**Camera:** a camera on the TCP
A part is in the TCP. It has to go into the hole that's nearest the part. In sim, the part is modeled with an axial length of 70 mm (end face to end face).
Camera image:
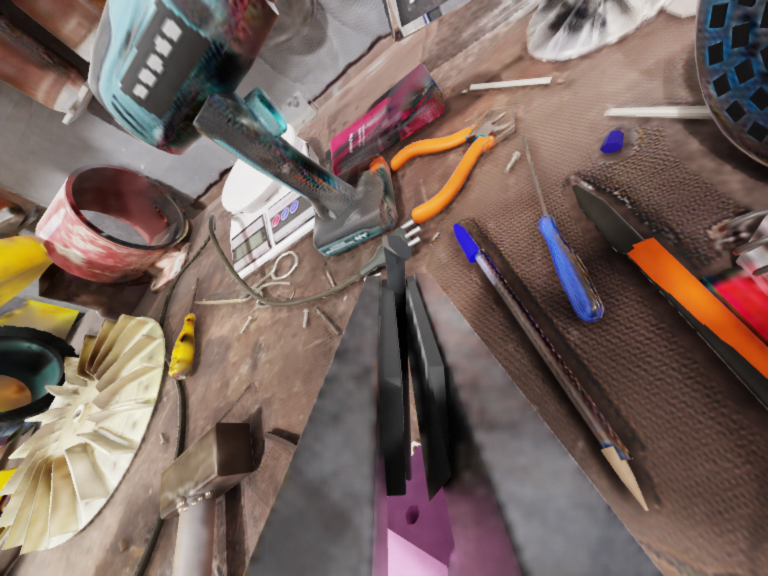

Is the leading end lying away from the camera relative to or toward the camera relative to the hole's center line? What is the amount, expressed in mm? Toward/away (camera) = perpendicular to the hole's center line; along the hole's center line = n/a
away, 1.6 mm
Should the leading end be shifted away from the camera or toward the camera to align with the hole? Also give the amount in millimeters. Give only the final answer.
toward, 1.6 mm
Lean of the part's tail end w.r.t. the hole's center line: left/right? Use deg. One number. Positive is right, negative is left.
-1
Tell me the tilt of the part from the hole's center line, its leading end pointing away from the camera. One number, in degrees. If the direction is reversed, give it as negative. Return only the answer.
2
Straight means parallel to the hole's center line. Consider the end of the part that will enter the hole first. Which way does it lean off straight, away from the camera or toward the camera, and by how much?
Away from the camera, 2°
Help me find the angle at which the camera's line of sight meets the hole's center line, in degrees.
37°
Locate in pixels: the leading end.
x=410, y=479
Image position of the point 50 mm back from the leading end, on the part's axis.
x=397, y=316
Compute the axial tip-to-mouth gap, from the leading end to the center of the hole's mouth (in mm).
10.5 mm
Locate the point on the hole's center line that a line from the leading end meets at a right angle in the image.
x=410, y=484
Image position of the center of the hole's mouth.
x=412, y=514
